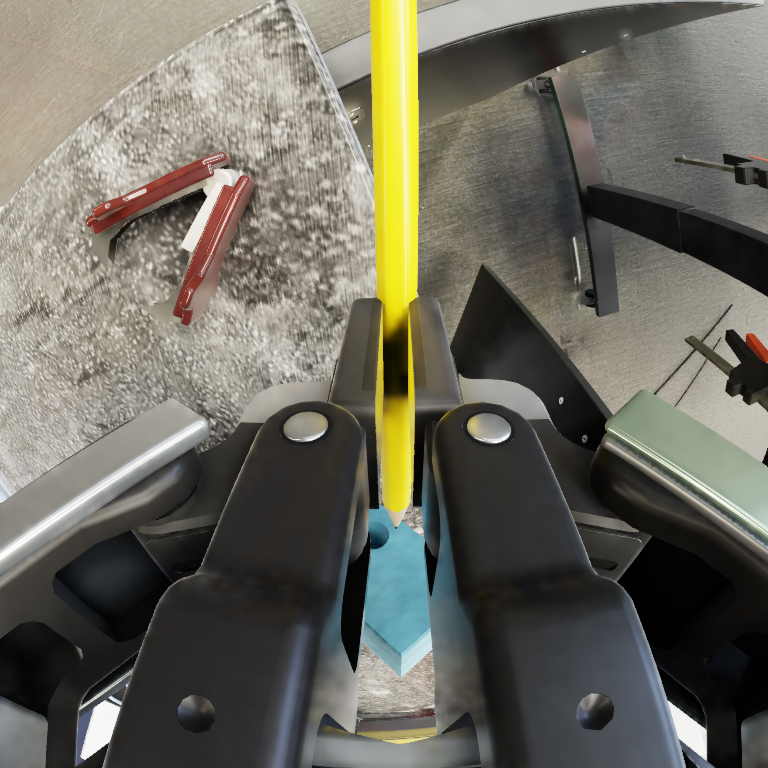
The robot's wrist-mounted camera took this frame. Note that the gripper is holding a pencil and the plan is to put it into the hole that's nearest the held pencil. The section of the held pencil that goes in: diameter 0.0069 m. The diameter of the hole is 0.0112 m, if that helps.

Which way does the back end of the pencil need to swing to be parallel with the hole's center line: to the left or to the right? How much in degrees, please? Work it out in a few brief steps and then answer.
Leading end at x=396, y=528
50 mm back along its center line: x=396, y=401
If it were straight, that would be at x=394, y=398
The difference has a component of 1.9 px to the right
At about 4.28 px/mm, that's 1.9 / 4.28 = 0.4 mm
Its back end leans asin(0.4 / 50) = 0° that way
Answer: 0°

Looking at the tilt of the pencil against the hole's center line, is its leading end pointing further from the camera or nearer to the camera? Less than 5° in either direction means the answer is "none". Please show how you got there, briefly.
If it were straight, the pencil would be seen about 37° from end-on
It's seen about 36° from end-on
Its back end leans 37 - 36 = 1° nearer to the camera, so its leading end points further from the camera
Answer: none

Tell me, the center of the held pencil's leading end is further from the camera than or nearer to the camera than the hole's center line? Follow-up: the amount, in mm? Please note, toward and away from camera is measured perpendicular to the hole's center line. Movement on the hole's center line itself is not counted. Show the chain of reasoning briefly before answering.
Leading end at x=396, y=528, hole at x=371, y=535
Gap along the axis ≈ 0.5 mm
Pushed straight in, it lands at x=396, y=529
Its miss has a component of 4.3 px further from the camera
Scale that way ≈ 2.5 px/mm
Offset = 4.3 / 2.5 = 1.7 mm
Answer: further, 1.7 mm

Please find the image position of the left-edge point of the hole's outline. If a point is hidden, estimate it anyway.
x=353, y=535

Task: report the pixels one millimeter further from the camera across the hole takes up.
2.5

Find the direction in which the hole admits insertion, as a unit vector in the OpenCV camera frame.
[0.03, 0.85, 0.53]
